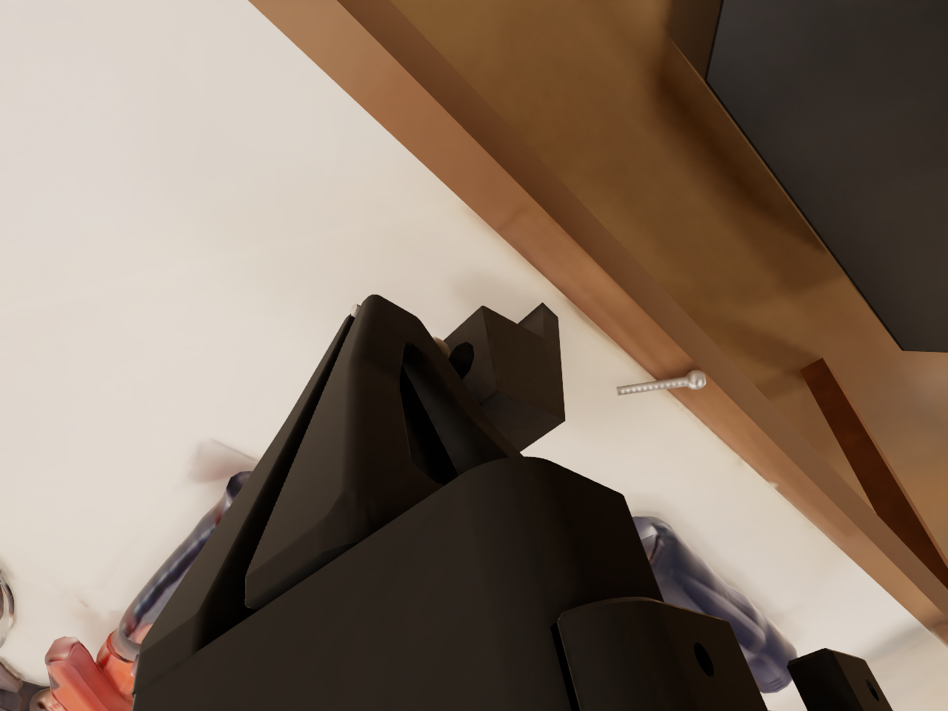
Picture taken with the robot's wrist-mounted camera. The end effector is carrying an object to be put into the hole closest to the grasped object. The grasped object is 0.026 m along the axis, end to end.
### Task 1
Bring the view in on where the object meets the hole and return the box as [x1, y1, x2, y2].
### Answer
[420, 300, 520, 400]
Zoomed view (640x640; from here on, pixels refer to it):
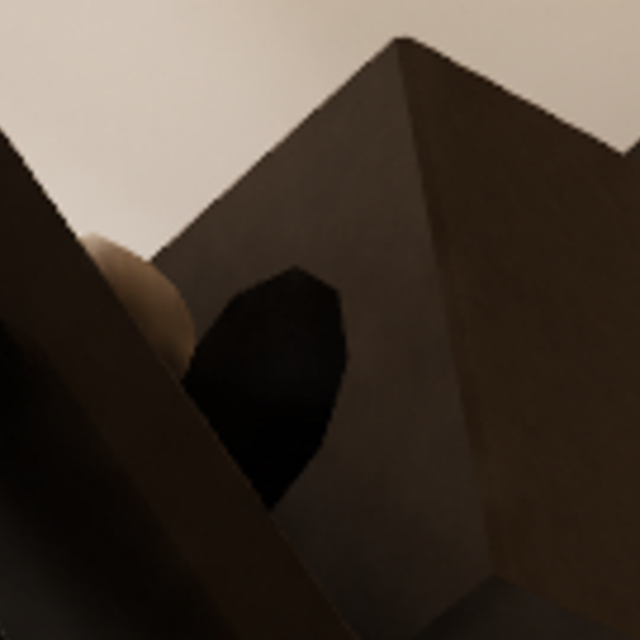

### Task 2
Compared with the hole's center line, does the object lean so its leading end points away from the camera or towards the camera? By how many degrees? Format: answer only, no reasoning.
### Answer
1 degree towards

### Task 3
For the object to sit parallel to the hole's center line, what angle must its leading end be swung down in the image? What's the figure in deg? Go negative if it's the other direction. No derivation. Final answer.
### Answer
-1

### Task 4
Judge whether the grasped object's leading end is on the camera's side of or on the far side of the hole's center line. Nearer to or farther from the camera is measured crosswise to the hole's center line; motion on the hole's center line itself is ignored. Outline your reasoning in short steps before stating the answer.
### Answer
Leading end at (163, 360), hole at (249, 404)
Gap along the axis ≈ 2.5 mm
Pushed straight in, it lands at (214, 383)
Its miss has a component of 40.8 px away from the camera
Scale that way ≈ 14.17 px/mm
Offset = 40.8 / 14.17 = 2.9 mm
Final answer: far side
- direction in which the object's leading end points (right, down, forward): [0.75, 0.38, 0.55]
